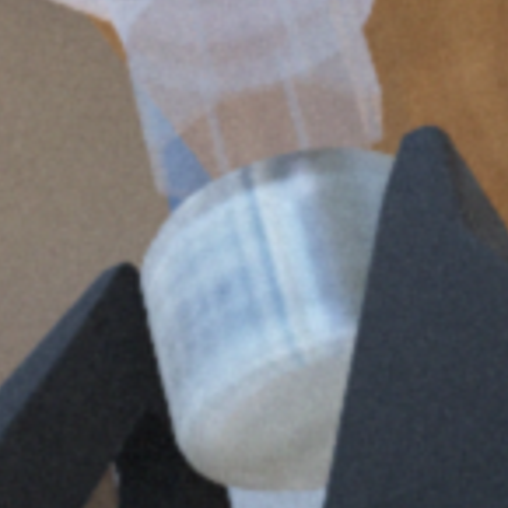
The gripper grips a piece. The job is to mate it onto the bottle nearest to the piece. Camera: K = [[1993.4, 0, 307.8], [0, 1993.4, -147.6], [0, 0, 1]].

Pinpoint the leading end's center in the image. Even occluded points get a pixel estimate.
[292, 231]
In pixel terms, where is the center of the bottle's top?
[267, 143]
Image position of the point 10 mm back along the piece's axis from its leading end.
[317, 324]
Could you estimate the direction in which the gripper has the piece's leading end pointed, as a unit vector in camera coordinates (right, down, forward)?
[-0.23, -0.70, 0.67]
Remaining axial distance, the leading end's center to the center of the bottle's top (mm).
9 mm
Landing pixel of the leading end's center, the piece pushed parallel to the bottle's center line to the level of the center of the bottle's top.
[271, 150]
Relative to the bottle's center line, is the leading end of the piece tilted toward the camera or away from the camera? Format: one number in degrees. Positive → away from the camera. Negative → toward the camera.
7
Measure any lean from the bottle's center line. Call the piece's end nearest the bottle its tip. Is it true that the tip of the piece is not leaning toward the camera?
Yes
